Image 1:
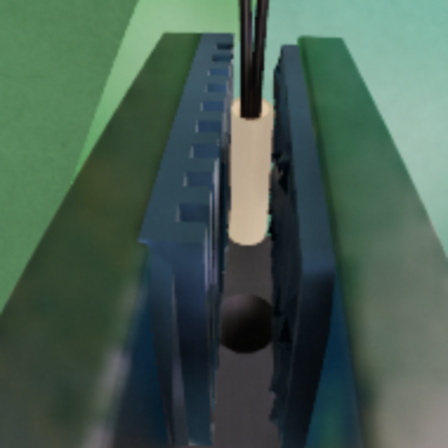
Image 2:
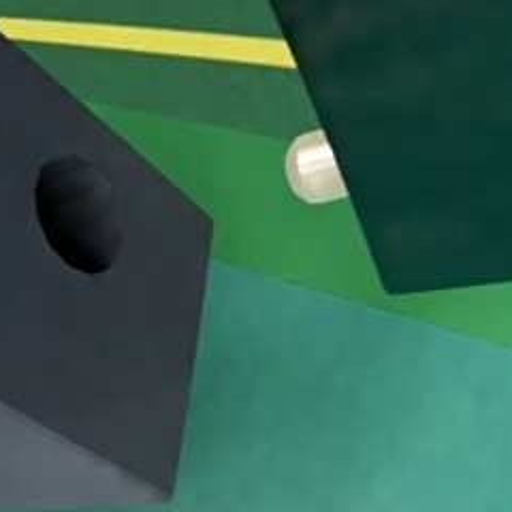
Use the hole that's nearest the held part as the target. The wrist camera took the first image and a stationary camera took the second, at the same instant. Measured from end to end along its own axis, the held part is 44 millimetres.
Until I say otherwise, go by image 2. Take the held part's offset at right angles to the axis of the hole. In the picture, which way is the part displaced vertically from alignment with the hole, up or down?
Down
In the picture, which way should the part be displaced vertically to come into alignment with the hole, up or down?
Up
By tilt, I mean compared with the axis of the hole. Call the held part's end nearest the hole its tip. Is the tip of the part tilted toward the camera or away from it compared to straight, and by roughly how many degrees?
Toward the camera, 5°
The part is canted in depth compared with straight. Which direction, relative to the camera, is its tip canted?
Toward the camera
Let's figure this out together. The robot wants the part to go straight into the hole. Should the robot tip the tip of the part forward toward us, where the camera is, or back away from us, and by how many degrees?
Back away from us, 5 degrees.
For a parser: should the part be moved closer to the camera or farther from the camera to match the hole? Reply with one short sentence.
It should be moved closer to the camera.
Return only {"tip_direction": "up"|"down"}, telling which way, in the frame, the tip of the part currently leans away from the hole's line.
{"tip_direction": "up"}
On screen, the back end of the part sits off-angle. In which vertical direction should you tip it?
Up
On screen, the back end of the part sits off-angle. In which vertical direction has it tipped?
Down
